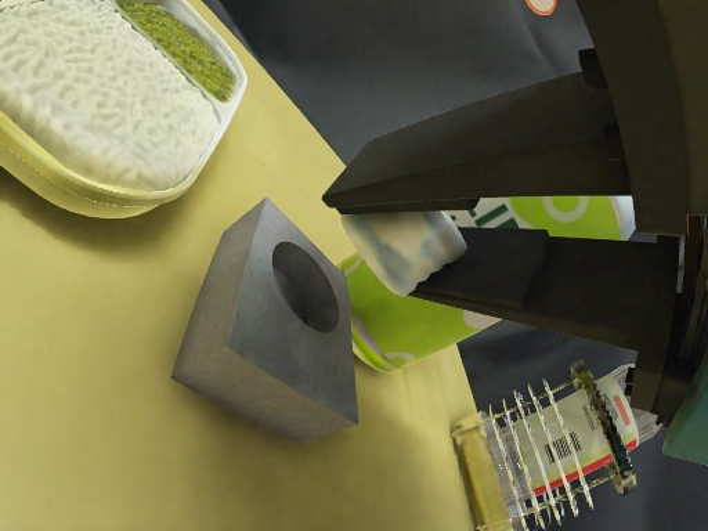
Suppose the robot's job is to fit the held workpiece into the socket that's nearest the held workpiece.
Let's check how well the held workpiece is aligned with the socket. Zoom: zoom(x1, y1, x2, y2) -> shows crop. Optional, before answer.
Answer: zoom(240, 140, 490, 390)
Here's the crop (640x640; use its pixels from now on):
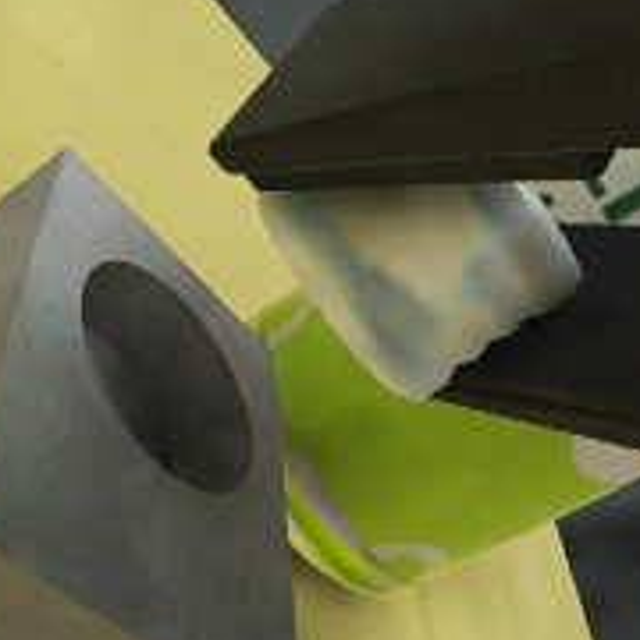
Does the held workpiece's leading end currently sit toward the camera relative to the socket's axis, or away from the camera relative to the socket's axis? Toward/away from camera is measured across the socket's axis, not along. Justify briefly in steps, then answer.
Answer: Leading end at (334, 296), socket at (173, 373)
Gap along the axis ≈ 22.9 mm
Pushed straight in, it lands at (169, 394)
Its miss has a component of 14.1 px toward the camera
Scale that way ≈ 3.91 px/mm
Offset = 14.1 / 3.91 = 3.6 mm
Final answer: Toward
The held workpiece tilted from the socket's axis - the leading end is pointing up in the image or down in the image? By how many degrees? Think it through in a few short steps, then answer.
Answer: Leading end at (334, 296)
10 mm back along its center line: (409, 240)
If it were straight, that would be at (413, 248)
The difference has a component of 8.9 px up in the image
At about 9.56 px/mm, that's 8.9 / 9.56 = 0.9 mm
Its tail end leans asin(0.9 / 10) = 5° that way, so its leading end points down in the image
Final answer: Down, 5 degrees
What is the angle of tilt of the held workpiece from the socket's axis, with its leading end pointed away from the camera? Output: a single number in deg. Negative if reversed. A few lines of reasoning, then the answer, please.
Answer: If it were straight, the held workpiece would be seen about 74° from end-on
It's seen about 82° from end-on
Its tail end leans 82 - 74 = 8° away from the camera, so its leading end points toward the camera
Final answer: -8
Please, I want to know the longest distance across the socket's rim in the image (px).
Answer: 265 px
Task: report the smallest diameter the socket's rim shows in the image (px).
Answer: 121 px
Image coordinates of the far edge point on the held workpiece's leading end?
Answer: (349, 287)
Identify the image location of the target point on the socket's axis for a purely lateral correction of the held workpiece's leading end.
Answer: (332, 277)
